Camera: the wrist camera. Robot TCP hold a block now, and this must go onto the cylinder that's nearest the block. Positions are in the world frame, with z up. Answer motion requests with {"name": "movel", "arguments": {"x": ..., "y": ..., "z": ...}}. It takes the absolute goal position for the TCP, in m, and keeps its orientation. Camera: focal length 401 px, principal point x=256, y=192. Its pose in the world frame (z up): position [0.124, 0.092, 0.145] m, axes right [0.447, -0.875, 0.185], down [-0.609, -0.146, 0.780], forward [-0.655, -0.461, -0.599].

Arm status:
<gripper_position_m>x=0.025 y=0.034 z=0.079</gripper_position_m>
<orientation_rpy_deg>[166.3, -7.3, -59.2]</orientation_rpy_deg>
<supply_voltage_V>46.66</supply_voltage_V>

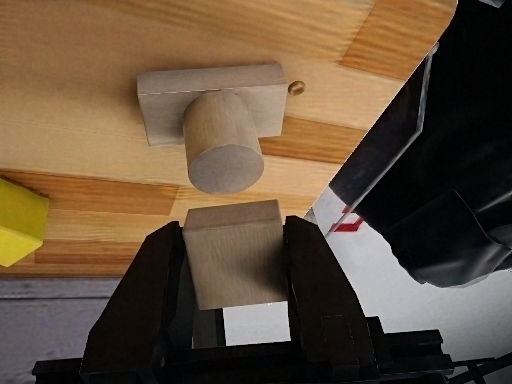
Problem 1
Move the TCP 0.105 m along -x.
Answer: {"name": "movel", "arguments": {"x": -0.080, "y": 0.034, "z": 0.079}}

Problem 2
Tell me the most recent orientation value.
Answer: [166.3, -7.3, -59.2]
